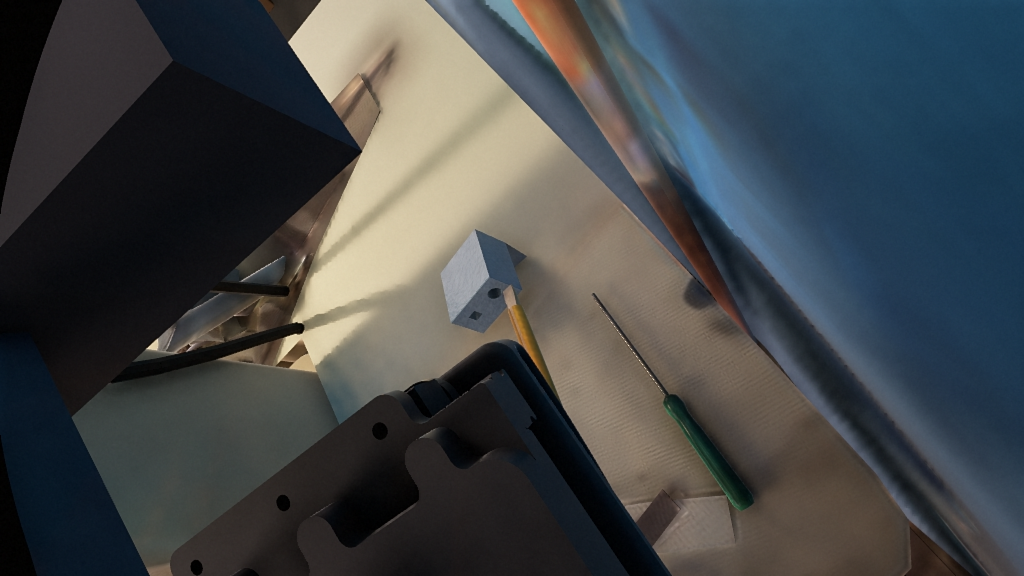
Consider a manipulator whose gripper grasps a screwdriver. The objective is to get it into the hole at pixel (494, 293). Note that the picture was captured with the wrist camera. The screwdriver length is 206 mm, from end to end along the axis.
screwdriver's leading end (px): (507, 288)
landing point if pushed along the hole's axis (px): (506, 285)

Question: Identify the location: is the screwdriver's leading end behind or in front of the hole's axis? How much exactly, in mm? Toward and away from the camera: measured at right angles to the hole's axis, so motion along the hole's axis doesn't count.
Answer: in front, 3 mm
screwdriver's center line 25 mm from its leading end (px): (522, 324)
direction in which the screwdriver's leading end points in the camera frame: [-0.29, -0.65, 0.70]

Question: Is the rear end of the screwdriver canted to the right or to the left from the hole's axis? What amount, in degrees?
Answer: right, 4 degrees
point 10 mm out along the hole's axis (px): (499, 307)
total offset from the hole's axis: 7 mm
